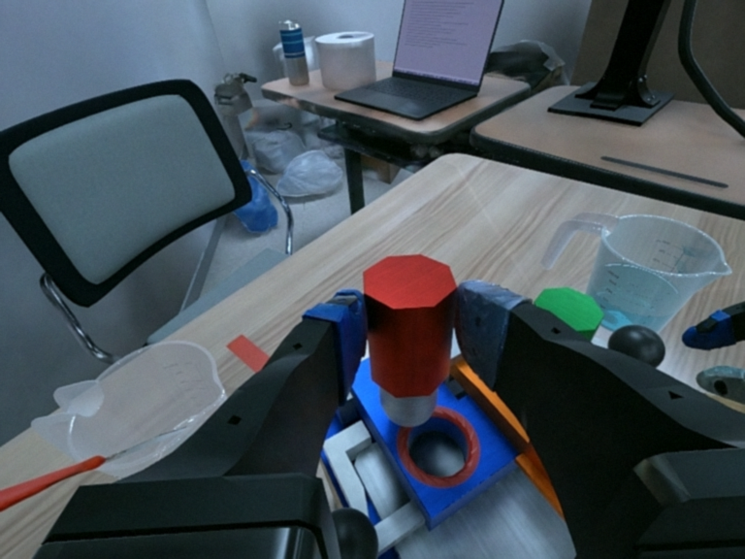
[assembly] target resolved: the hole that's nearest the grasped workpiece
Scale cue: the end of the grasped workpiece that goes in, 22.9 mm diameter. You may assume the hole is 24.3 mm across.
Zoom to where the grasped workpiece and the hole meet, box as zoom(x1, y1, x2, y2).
zoom(230, 220, 560, 550)
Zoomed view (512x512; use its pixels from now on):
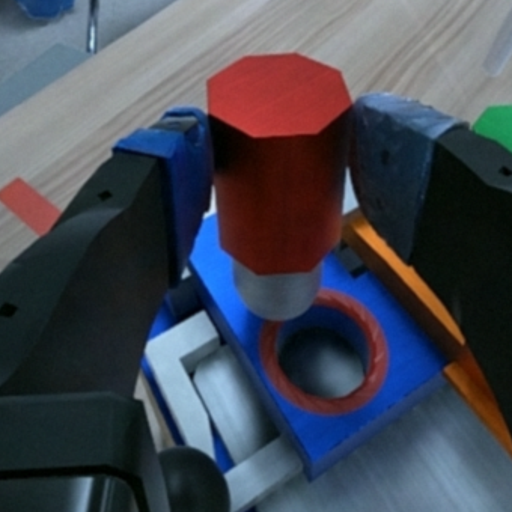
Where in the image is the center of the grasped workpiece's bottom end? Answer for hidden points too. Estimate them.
(276, 286)
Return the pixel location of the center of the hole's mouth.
(322, 346)
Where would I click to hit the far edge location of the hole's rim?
(323, 299)
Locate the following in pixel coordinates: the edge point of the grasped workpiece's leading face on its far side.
(279, 254)
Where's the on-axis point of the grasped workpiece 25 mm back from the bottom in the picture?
(276, 221)
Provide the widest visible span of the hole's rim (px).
105
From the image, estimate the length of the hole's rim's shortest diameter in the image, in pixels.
94
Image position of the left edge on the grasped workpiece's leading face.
(237, 282)
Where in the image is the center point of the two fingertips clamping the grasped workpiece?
(273, 105)
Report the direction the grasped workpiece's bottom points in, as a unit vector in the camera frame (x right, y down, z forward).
[0.06, 0.81, 0.58]
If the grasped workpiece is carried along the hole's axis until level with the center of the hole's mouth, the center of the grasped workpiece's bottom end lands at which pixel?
(276, 305)
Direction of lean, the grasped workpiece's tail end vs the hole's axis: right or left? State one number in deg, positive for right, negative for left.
-0.4
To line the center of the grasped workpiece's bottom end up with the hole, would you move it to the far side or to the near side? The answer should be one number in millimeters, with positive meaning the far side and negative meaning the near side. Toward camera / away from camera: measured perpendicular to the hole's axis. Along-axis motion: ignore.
-9.9
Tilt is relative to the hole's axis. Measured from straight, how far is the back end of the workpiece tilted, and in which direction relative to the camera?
6.1°, away from the camera
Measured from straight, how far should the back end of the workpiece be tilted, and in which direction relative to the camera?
6.1°, toward the camera
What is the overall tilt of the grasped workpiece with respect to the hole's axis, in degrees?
6.1
